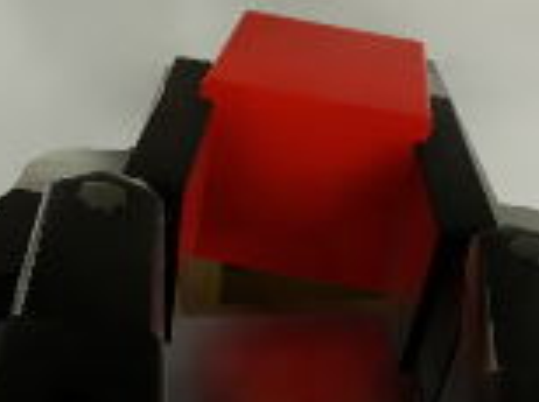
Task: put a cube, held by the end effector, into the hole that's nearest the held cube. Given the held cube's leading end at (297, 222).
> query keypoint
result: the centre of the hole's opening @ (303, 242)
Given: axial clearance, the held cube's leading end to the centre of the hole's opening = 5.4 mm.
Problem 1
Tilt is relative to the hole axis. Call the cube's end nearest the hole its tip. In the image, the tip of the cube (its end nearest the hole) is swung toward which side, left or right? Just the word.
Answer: left
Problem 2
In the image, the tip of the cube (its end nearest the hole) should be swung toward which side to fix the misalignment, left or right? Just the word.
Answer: right
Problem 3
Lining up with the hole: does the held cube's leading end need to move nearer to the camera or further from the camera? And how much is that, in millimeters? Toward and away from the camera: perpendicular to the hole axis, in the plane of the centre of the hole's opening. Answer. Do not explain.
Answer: Further, 2.2 mm
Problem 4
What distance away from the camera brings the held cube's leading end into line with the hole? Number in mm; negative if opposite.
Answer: 2.2
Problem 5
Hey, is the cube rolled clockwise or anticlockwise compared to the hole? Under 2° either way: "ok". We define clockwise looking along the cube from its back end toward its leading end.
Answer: Clockwise
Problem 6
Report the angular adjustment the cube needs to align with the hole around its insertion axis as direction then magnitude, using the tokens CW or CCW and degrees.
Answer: CCW 7
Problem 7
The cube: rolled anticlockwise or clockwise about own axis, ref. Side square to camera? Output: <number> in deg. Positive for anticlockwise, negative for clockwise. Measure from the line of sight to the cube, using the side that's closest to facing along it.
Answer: -1
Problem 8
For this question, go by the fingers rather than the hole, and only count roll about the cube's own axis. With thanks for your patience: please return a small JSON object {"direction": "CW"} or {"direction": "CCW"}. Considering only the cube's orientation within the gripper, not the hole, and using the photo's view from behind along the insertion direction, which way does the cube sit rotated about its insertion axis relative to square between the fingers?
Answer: {"direction": "CW"}
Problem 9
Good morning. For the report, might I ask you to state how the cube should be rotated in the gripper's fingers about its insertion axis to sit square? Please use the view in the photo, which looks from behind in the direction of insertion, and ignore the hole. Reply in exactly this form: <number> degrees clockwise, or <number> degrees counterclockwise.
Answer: 6 degrees counterclockwise
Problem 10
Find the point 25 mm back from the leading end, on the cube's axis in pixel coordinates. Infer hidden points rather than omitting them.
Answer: (323, 77)
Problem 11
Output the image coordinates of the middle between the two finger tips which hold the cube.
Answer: (302, 139)
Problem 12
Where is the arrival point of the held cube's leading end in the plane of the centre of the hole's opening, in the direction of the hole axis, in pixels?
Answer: (297, 250)
